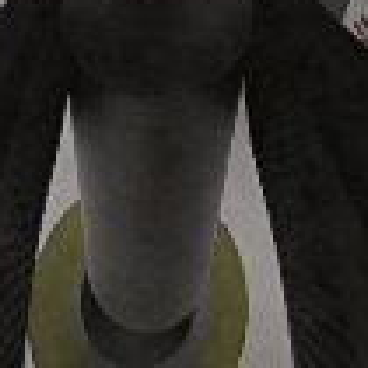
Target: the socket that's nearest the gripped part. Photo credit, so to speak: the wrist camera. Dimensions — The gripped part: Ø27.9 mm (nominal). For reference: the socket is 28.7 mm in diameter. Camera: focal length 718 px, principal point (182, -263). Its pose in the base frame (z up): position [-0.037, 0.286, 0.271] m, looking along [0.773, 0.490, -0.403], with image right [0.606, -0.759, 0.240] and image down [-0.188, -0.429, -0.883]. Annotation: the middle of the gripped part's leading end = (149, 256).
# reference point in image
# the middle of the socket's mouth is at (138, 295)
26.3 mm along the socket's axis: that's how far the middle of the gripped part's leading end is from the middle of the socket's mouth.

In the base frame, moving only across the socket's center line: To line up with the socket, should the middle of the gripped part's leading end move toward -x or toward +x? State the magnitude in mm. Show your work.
Move to the right ≈ -2.0 mm, along [0.62, -0.76, 0.19]
Move toward the bottom of the picture ≈ 0.4 mm, along [-0.73, -0.65, -0.22]
x: -2.0 × 0.62 + 0.4 × -0.73 = -1.5 mm
Answer: 1.5 mm -x
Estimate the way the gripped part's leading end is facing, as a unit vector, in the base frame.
[0.28, -0.03, -0.96]
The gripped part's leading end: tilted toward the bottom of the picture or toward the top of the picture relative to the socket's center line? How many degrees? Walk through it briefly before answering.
Leading end at (149, 256)
50 mm back along its center line: (152, 155)
If it were straight, that would be at (155, 162)
The difference has a component of 6.9 px toward the top of the picture
At about 5.84 px/mm, that's 6.9 / 5.84 = 1.2 mm
Its tail end leans asin(1.2 / 50) = 1° that way, so its leading end points toward the bottom of the picture
Answer: 1° down
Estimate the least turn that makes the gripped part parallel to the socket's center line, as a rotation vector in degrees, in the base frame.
[1, -1, 0]
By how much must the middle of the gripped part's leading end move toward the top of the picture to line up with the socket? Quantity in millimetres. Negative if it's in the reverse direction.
-0.4
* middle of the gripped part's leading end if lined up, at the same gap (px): (140, 258)
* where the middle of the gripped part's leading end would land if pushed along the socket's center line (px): (146, 293)
